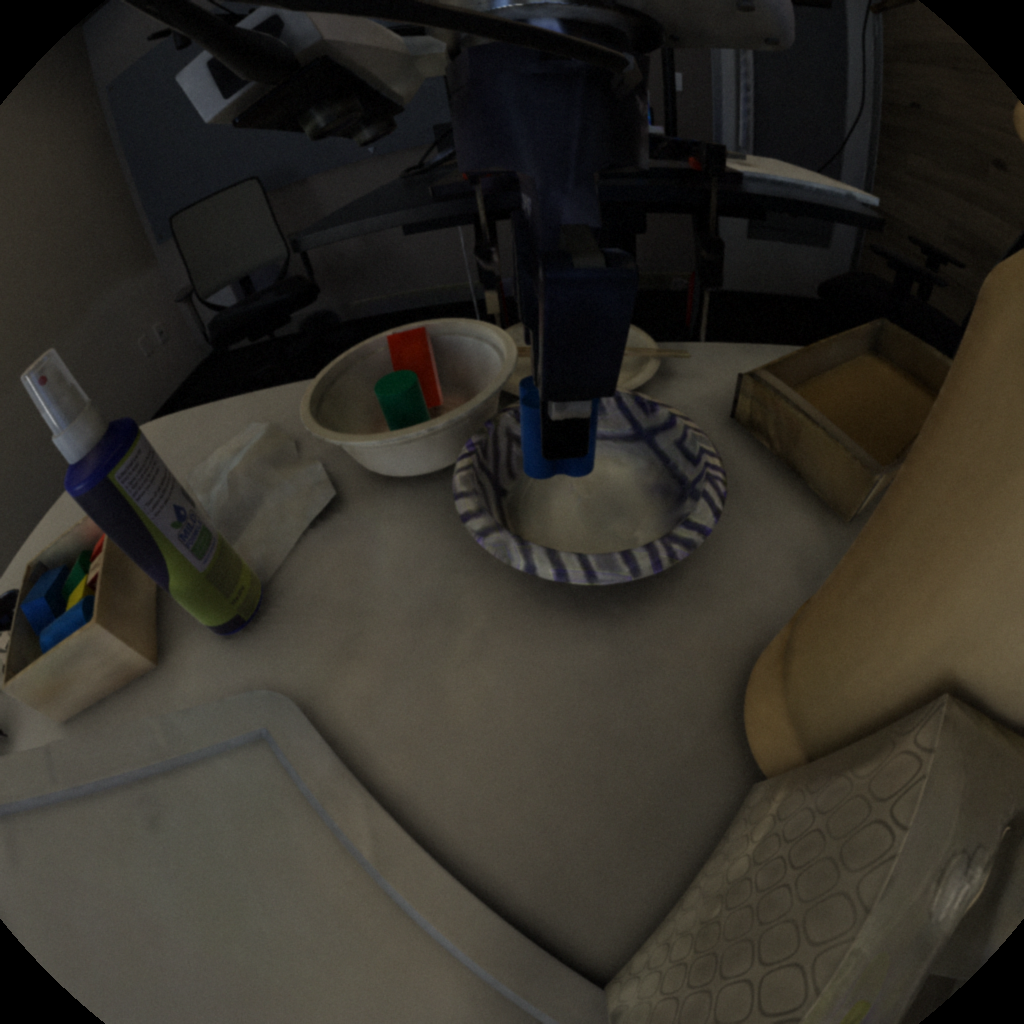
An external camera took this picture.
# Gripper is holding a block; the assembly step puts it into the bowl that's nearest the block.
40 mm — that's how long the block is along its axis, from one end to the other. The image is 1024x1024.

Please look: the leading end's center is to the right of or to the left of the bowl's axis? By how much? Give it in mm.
Left, 18 mm

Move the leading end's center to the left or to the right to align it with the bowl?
Right

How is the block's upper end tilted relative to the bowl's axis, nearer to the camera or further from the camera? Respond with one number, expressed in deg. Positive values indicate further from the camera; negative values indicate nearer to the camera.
+7

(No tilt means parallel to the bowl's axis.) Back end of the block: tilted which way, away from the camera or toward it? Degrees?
Away from the camera, 7°

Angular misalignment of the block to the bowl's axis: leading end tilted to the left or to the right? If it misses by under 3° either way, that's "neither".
Left

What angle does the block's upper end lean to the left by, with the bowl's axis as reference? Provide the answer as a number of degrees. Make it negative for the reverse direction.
-4

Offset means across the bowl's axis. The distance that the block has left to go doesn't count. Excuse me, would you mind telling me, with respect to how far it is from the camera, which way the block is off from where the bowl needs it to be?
Too near the camera

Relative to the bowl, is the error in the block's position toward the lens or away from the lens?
Toward the lens
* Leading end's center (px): (556, 457)
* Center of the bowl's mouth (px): (589, 456)
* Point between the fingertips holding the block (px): (558, 433)
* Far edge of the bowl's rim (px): (584, 390)
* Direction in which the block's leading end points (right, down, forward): [0.05, 0.73, 0.68]
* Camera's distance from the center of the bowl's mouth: 24.4 cm
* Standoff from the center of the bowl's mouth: 5 mm
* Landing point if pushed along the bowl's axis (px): (557, 464)
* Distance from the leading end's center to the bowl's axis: 18 mm
